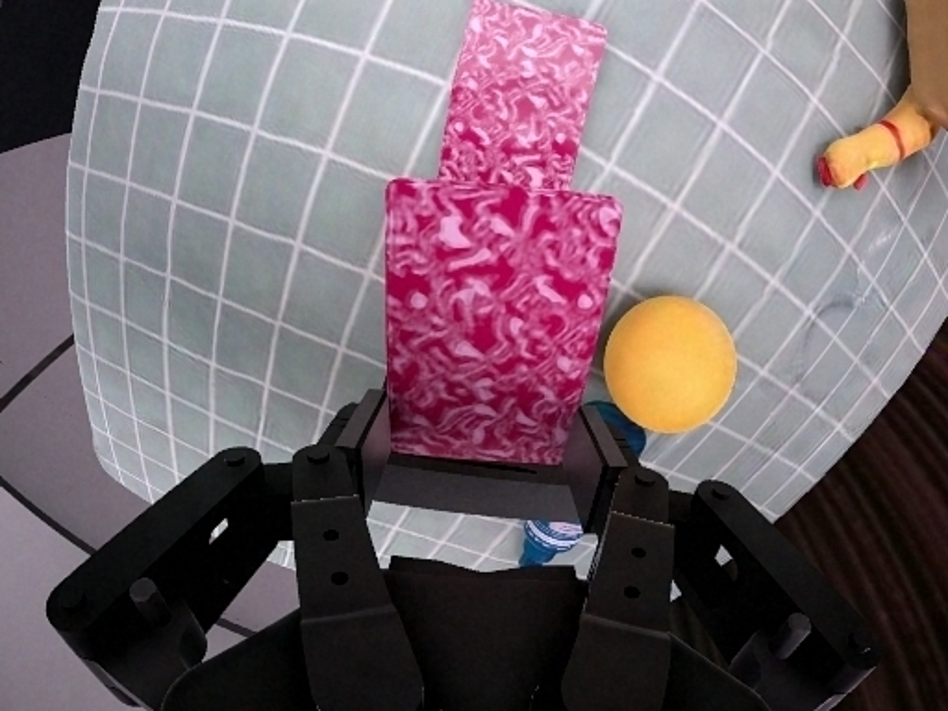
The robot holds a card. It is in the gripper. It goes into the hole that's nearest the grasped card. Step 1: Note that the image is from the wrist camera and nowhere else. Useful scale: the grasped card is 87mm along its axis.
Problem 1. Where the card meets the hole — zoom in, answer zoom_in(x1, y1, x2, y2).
zoom_in(170, 80, 680, 590)
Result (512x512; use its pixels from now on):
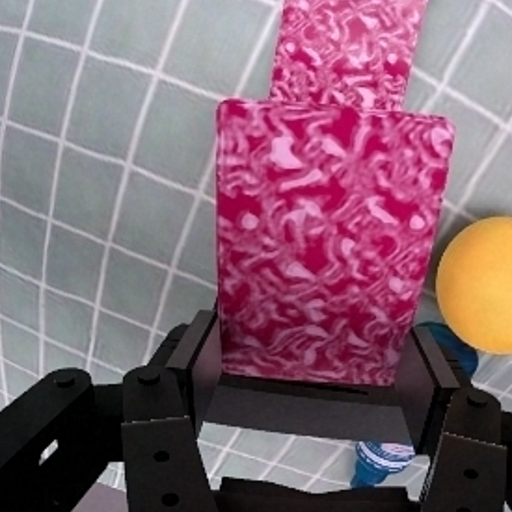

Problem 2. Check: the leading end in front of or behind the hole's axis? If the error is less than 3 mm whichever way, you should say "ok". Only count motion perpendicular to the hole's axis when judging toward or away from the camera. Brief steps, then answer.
Leading end at (308, 381), hole at (296, 383)
Gap along the axis ≈ 23.0 mm
Pushed straight in, it lands at (297, 422)
Its miss has a component of 38.3 px toward the viewer
Scale that way ≈ 1.96 px/mm
Offset = 38.3 / 1.96 = 19.5 mm
Final answer: in front

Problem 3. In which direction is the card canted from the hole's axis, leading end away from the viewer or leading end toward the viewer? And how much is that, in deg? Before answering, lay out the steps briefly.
If it were straight, the card would be seen about 44° from end-on
It's seen about 44° from end-on
Its rear end leans 44 - 44 = 0°
Final answer: 0 degrees
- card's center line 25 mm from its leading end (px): (315, 322)
